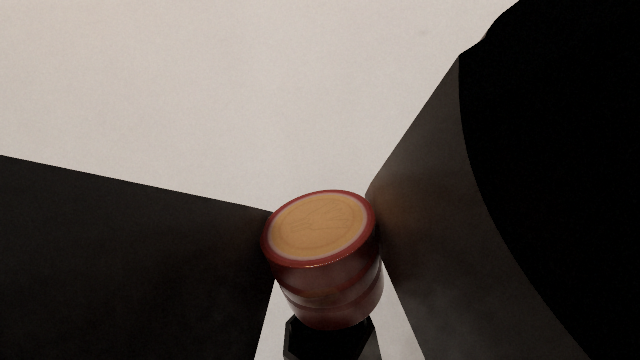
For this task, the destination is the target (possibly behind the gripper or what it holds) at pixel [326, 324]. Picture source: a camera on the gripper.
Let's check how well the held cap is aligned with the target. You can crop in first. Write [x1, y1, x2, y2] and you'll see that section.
[200, 130, 430, 360]
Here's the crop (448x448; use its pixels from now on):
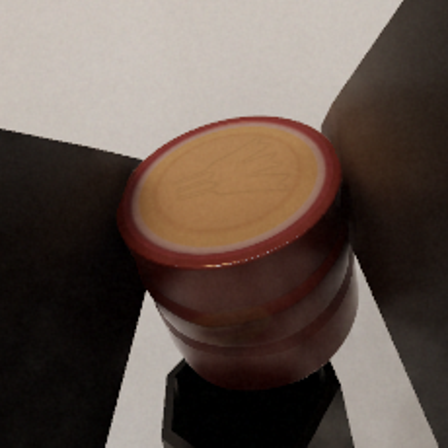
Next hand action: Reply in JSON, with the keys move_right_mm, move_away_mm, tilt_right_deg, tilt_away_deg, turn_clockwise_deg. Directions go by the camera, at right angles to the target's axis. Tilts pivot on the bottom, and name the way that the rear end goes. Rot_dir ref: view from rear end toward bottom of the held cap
{"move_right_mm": -5.3, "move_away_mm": -7.8, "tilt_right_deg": 3, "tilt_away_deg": 18, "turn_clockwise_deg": 0}
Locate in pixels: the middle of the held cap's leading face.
[260, 289]
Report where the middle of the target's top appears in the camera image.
[247, 379]
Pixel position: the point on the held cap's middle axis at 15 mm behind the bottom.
[240, 223]
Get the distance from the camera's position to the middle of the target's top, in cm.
7.2 cm
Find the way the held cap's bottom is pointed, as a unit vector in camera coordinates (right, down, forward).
[0.23, 0.87, 0.43]
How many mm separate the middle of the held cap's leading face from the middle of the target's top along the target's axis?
8.0 mm
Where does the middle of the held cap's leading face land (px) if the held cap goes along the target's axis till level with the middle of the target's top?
[270, 332]
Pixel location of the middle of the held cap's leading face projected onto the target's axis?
[235, 331]
